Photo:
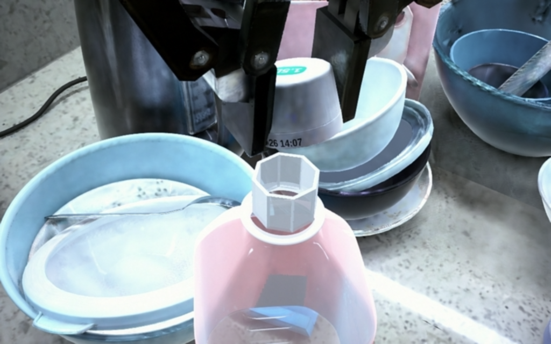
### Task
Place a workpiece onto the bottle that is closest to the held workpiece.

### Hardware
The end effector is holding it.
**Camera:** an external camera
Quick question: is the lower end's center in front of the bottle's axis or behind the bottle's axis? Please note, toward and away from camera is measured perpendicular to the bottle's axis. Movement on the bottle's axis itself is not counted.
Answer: Behind
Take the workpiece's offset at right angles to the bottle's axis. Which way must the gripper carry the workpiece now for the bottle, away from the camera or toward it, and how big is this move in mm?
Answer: Toward the camera, 2.3 mm.
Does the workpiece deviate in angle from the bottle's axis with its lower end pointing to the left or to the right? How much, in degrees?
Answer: 11 degrees right
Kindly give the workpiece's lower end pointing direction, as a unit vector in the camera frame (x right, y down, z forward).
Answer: [0.16, 0.89, 0.44]
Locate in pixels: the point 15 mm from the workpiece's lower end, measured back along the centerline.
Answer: (291, 89)
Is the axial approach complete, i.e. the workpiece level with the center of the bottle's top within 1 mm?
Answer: No
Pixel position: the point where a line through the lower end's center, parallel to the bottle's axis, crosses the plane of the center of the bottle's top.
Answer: (295, 171)
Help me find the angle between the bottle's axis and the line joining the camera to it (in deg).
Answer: 46
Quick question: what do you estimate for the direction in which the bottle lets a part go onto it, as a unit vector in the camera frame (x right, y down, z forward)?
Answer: [-0.02, 0.72, 0.69]
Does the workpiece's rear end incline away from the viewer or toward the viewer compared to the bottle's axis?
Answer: Away
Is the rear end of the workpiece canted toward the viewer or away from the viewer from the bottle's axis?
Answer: Away
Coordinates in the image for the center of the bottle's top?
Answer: (285, 174)
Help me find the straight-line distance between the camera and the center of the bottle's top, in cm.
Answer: 21.8 cm
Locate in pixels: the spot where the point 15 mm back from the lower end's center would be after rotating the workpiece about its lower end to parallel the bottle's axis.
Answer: (299, 95)
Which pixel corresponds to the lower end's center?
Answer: (297, 130)
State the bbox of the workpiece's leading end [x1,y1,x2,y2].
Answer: [253, 113, 343, 149]
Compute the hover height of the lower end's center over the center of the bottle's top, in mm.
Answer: 19.7
